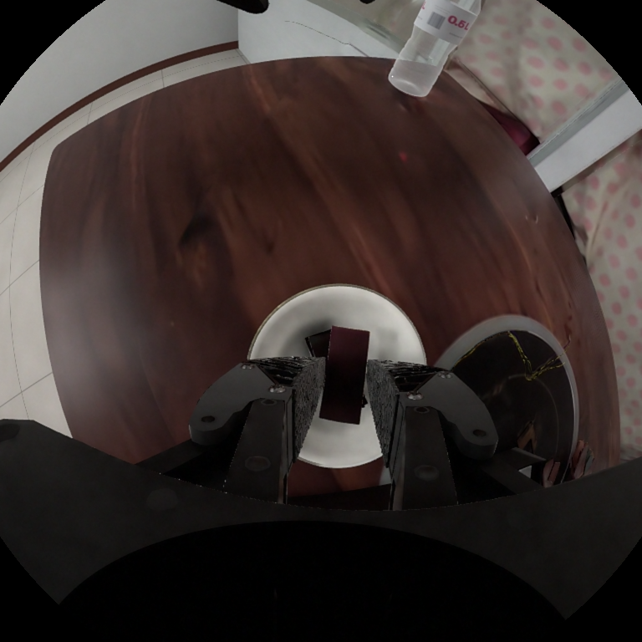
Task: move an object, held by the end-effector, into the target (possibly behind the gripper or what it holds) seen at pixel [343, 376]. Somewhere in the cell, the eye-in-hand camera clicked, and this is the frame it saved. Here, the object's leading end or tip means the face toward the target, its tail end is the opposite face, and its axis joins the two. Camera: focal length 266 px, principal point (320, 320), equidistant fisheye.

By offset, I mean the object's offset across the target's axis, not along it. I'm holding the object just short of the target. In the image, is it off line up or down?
up
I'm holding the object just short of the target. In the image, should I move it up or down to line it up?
down
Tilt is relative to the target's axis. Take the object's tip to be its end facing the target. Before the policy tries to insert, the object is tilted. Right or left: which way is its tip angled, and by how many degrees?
Right, 14 degrees
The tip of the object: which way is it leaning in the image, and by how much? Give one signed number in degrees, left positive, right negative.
-14°
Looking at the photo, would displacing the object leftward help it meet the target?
No
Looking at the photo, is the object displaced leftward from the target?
Yes
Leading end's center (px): (345, 374)
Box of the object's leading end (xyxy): [318, 326, 370, 424]
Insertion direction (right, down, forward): [-0.16, 0.17, 0.97]
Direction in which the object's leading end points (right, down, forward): [0.08, 0.26, 0.96]
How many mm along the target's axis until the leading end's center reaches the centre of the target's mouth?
Hard to tell from nearly end-on: about 0 to 10 mm. A side view would settle it.
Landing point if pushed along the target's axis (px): (342, 374)
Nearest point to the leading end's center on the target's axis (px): (347, 376)
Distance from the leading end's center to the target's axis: 1 mm
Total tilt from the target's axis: 15°
